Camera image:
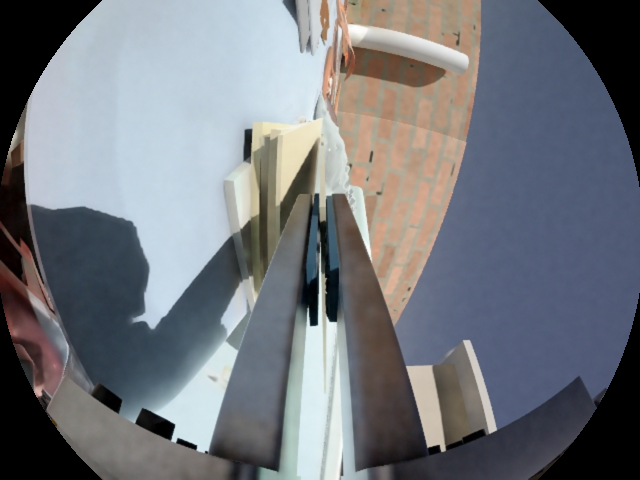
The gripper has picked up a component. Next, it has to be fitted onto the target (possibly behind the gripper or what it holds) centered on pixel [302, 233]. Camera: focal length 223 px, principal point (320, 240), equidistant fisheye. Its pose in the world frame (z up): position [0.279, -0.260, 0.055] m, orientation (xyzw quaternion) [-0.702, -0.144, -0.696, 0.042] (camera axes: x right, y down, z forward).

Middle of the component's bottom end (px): (323, 262)
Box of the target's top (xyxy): [282, 117, 322, 367]
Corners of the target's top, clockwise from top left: (282, 134), (322, 117), (308, 259), (283, 367)
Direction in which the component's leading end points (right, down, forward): [-1.00, 0.01, 0.02]
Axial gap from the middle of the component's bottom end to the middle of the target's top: 22 mm
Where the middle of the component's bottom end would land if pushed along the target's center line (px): (298, 259)

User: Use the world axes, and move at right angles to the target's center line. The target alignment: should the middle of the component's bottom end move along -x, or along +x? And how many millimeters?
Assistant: Unclear from this view: somewhere between 9 mm -x and 5 mm +x. I'd look again from closer, or from another side.

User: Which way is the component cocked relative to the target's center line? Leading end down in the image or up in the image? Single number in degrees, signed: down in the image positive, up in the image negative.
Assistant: +9

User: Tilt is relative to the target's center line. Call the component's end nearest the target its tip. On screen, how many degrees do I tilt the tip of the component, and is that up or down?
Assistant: 9°, up

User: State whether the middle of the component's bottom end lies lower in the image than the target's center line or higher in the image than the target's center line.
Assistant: Lower

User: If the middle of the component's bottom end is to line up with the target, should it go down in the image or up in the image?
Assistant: Up

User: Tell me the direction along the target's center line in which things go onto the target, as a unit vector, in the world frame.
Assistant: [0.00, 0.00, -1.00]

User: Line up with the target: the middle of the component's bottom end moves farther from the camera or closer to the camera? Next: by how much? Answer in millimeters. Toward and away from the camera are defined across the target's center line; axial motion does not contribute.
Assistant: Unclear from this view: somewhere between 19 mm closer and 12 mm farther. A closer look or another angle would help.

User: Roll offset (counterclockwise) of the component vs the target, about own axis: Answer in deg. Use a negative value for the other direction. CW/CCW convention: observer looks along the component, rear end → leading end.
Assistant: +1

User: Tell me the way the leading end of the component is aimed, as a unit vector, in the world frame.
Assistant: [0.03, -0.15, -0.99]

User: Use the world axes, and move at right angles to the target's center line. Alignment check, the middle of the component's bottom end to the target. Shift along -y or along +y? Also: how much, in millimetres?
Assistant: 24 mm +y
